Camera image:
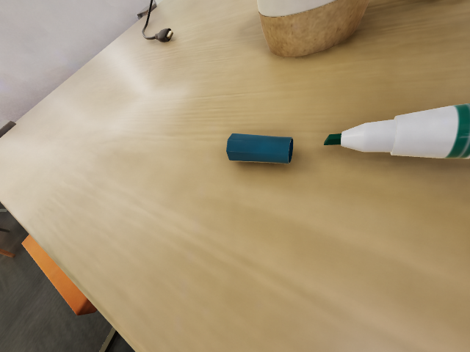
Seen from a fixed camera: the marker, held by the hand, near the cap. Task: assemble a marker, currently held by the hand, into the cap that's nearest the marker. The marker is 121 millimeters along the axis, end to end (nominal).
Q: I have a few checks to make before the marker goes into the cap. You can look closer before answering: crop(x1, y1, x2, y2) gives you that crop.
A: crop(250, 80, 390, 220)
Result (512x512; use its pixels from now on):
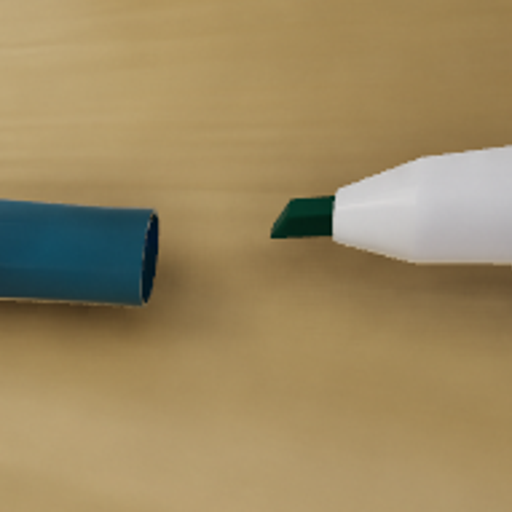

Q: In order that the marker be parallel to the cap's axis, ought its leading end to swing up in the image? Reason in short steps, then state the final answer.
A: Leading end at [270, 224]
20 mm back along its center line: [467, 213]
If it were straight, that would be at [458, 229]
The difference has a component of 15.2 px up in the image
At about 8.96 px/mm, that's 15.2 / 8.96 = 1.7 mm
Its rear end leans asin(1.7 / 20) = 5° that way, so its leading end points down in the image
Final answer: Yes

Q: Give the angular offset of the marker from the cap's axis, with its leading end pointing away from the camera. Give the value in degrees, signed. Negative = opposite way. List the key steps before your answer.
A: If it were straight, the marker would be seen about 91° from end-on
It's seen about 80° from end-on
Its rear end leans 91 - 80 = 11° toward the camera, so its leading end points away from the camera
Final answer: 11

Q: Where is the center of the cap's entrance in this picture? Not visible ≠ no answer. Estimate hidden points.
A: [150, 258]

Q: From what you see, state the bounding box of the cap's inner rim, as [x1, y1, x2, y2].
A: [141, 213, 158, 303]

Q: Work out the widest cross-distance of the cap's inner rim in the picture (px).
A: 91 px

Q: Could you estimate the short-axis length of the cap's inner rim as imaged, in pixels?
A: 13 px

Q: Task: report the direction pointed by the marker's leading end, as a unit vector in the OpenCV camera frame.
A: [-0.79, -0.07, 0.61]

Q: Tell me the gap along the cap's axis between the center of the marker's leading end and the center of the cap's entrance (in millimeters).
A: 14.7 mm

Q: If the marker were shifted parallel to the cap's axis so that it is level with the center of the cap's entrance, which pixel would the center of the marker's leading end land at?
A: [155, 221]
